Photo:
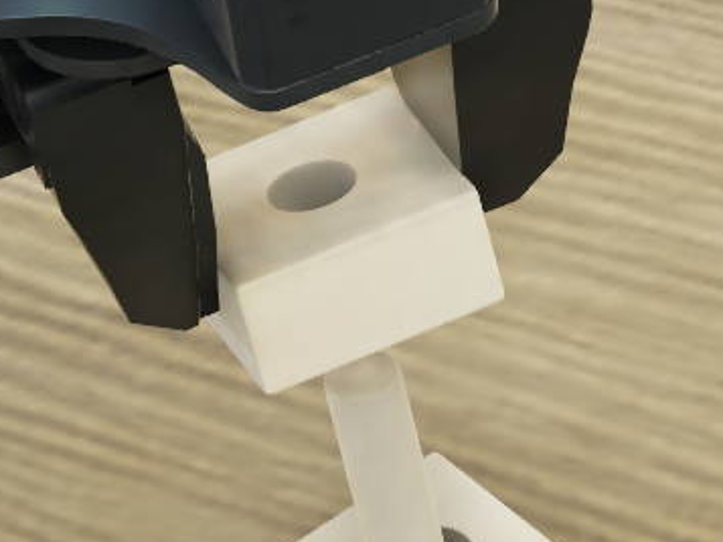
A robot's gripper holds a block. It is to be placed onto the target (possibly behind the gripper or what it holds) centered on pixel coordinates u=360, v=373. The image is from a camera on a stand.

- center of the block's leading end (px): (344, 294)
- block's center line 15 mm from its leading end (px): (312, 185)
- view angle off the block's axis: 59°
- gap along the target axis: 16.2 mm
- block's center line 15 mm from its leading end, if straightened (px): (319, 197)
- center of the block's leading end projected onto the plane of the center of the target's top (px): (369, 395)
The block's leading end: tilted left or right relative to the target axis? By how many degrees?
right, 1°
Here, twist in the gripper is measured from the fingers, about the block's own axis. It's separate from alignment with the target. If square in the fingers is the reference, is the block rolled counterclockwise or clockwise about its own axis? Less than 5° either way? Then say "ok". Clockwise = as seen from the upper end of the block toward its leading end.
ok
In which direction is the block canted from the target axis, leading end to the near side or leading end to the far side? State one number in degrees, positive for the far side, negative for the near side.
-11
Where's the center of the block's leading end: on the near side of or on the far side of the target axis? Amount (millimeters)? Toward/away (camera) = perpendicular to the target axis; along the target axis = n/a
near side, 3.9 mm
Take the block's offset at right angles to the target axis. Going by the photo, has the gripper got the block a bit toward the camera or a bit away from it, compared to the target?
A bit toward the camera, 3.9 mm.
